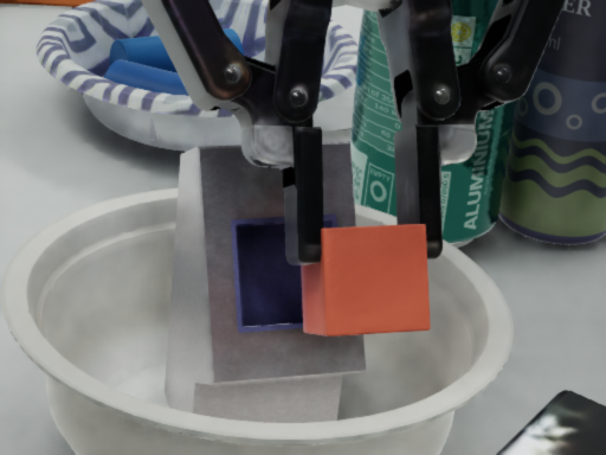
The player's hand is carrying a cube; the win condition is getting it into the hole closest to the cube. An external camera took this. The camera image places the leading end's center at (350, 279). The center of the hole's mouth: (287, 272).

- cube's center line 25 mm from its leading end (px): (373, 281)
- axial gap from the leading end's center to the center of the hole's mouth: 20 mm
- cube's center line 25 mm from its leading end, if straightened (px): (380, 276)

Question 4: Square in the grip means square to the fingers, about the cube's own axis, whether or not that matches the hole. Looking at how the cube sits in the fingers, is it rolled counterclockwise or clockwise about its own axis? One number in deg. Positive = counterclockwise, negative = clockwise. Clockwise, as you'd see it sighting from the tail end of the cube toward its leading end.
1.1

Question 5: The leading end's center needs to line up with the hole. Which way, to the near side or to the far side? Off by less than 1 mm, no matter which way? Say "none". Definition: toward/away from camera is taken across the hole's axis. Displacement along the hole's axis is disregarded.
near side

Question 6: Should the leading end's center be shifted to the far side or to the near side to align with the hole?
near side

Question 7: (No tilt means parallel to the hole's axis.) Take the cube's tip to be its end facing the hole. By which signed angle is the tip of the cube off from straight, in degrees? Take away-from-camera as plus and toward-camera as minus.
+5.3°

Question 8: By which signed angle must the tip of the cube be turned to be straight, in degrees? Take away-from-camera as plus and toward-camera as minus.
-5.3°

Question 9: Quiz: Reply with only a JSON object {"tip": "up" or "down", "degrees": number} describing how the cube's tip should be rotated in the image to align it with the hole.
{"tip": "down", "degrees": 2.8}
